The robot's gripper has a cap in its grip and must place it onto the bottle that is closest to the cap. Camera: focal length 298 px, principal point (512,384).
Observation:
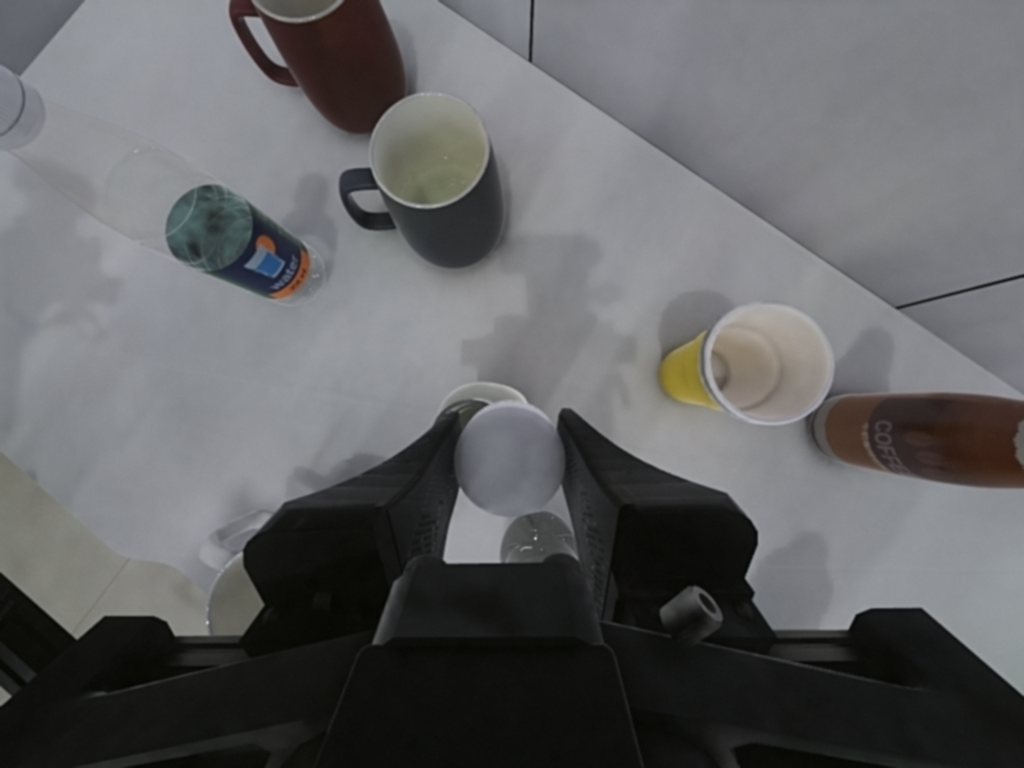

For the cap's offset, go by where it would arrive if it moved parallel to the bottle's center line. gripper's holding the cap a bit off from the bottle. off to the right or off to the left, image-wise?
to the right
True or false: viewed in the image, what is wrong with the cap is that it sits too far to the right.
True
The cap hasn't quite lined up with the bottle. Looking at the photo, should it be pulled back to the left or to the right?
It should be pulled back to the left.
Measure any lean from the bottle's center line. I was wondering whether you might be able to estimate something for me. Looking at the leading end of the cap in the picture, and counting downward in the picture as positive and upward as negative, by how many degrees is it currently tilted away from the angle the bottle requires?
-6°
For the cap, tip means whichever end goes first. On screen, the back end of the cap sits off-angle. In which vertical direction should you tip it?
Up
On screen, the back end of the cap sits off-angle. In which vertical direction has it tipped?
Down
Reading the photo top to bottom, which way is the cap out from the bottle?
Toward the bottom
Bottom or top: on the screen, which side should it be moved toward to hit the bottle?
top
